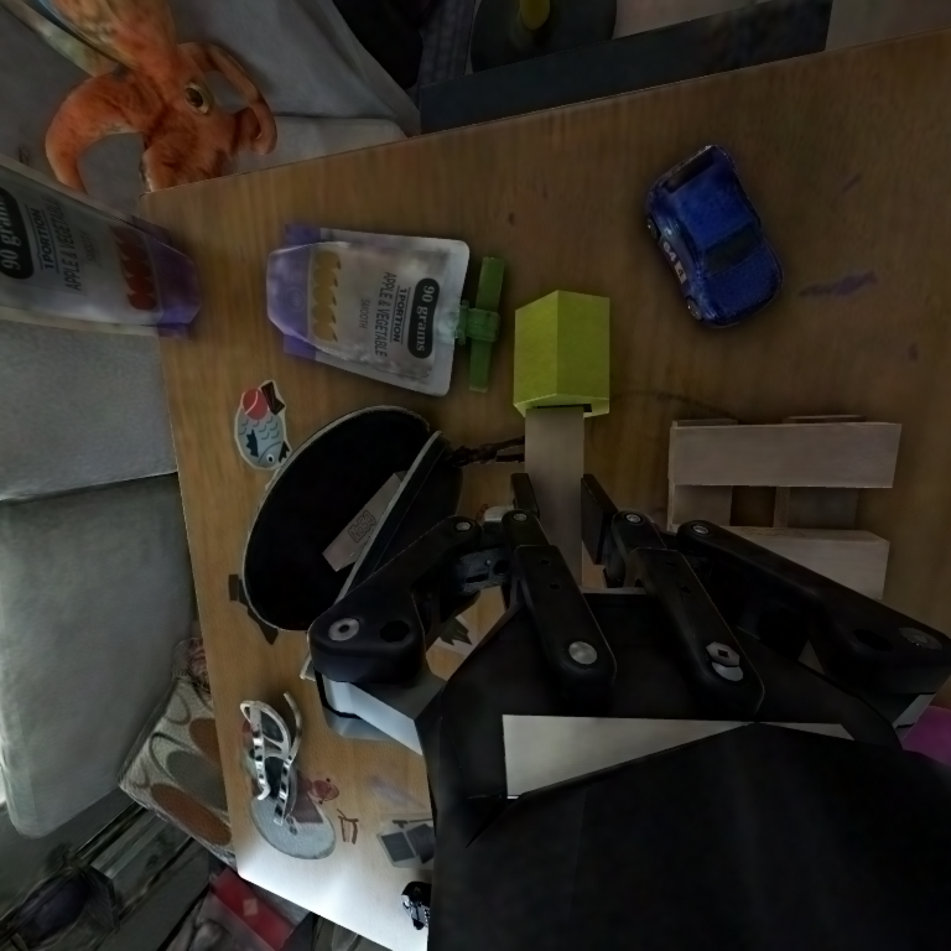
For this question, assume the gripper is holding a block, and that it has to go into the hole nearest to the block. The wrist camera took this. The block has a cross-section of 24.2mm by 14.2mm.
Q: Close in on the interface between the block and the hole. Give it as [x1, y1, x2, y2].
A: [460, 380, 670, 590]
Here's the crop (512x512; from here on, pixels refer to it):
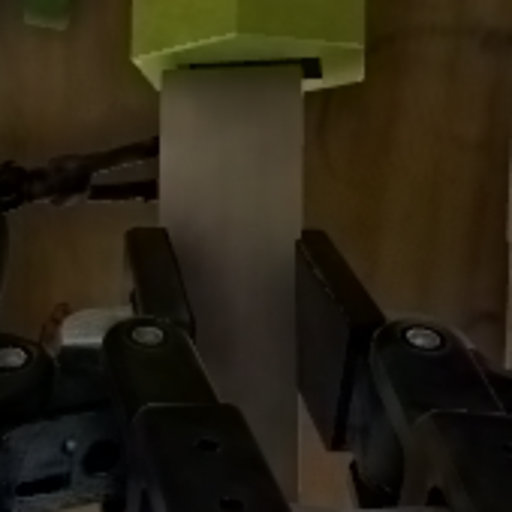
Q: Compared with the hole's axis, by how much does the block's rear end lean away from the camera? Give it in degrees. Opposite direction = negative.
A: +1
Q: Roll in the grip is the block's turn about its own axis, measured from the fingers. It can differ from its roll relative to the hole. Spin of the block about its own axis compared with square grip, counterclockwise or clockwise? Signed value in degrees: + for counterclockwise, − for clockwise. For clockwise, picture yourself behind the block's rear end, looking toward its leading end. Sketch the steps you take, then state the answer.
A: Across its leading end, its midline runs from (166, 78) to (302, 73)
Square in the fingers, that would run from (166, 74) to (299, 77)
So it's rolled about 16° counterclockwise
Answer: +16
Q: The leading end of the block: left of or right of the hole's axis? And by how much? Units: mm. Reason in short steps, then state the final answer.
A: Leading end at (233, 75), hole at (250, 71)
Gap along the axis ≈ 1.4 mm
Pushed straight in, it lands at (233, 68)
Its miss has a component of 16.7 px left
Scale that way ≈ 5.61 px/mm
Offset = 16.7 / 5.61 = 3.0 mm
Answer: 3.0 mm left
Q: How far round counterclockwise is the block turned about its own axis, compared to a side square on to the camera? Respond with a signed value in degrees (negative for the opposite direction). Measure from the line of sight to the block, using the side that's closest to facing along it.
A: +5
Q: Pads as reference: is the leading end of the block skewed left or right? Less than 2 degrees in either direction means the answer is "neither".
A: neither
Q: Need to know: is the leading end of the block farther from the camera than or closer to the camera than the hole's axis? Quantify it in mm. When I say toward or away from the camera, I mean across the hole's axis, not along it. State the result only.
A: 2.5 mm closer
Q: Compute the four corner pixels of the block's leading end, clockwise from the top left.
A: (160, 69), (302, 63), (302, 82), (172, 86)
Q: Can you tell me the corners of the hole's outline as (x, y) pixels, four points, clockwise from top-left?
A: (174, 64), (320, 56), (322, 78), (188, 84)
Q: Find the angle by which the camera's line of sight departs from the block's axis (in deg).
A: 77
